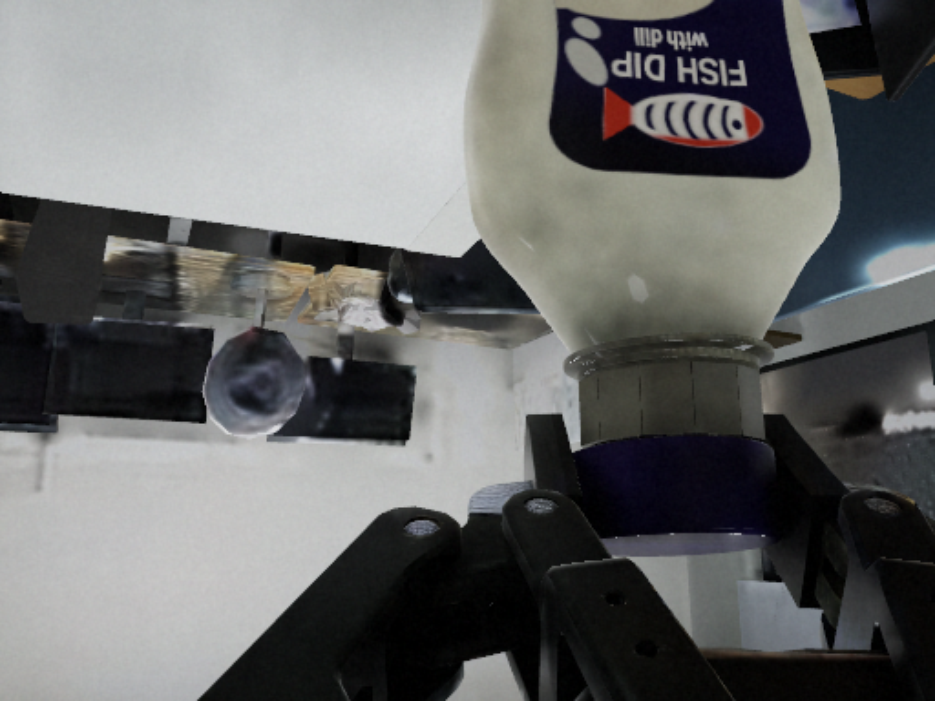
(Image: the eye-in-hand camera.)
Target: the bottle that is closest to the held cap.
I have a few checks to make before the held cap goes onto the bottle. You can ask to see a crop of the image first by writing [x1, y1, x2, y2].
[460, 290, 790, 620]
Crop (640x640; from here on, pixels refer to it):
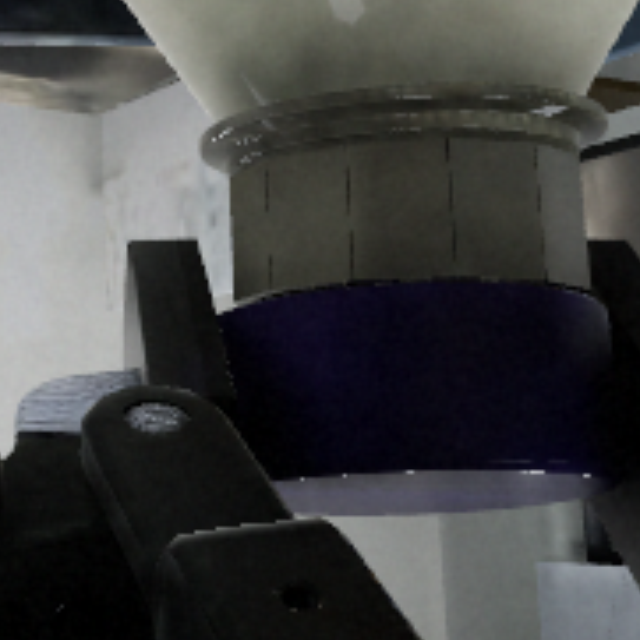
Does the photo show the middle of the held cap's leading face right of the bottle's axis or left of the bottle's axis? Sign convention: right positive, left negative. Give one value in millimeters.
-1.8
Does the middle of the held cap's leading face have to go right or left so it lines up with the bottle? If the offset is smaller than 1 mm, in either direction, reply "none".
Right
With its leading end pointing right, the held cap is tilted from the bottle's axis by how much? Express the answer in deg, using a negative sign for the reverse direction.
-1
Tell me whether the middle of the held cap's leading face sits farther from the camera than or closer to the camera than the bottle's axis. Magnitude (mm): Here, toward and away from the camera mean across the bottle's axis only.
Can't tell exactly from this view: probably between 10.0 mm closer and 3.0 mm farther. I'd look again from closer, or from another side.
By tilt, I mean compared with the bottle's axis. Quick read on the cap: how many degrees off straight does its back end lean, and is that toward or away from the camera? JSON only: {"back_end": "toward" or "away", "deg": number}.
{"back_end": "toward", "deg": 6}
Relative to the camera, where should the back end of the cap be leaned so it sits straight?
Away from the camera
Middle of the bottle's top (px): (409, 302)
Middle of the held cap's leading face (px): (392, 324)
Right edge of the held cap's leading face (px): (607, 314)
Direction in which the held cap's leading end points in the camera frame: [0.00, -0.94, 0.34]
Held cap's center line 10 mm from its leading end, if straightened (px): (398, 425)
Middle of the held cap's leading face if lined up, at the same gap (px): (410, 324)
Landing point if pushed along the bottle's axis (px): (390, 302)
